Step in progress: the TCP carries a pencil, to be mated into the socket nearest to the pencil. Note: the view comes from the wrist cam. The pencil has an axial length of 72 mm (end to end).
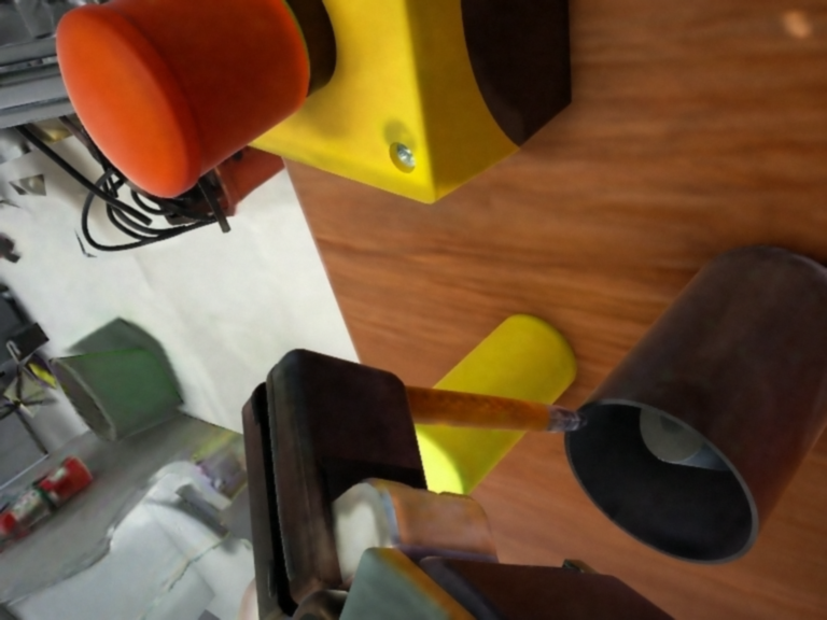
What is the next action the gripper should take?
Swing the pencil's rear end 3 deg toward the top of the picture and 6 deg further from the camera, pivoting on its leading end. Shift the pencil 4.2 mm toward the top of the picture and 4.8 mm nearer to the camera. Then guide it straight in.
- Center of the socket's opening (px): [673, 418]
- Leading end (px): [580, 421]
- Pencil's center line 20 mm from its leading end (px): [513, 414]
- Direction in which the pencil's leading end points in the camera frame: [0.77, 0.15, 0.62]
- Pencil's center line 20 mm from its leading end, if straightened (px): [507, 407]
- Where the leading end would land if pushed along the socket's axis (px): [652, 434]
